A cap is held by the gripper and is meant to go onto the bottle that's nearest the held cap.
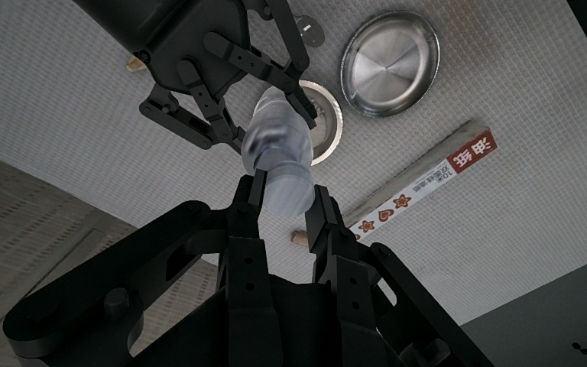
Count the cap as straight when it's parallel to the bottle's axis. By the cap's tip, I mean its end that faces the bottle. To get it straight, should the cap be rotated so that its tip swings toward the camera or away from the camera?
Away from the camera

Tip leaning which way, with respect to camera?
Toward the camera.

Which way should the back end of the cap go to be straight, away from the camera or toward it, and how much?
Toward the camera, 4 degrees.

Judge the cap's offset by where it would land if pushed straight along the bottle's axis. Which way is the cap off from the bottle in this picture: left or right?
right
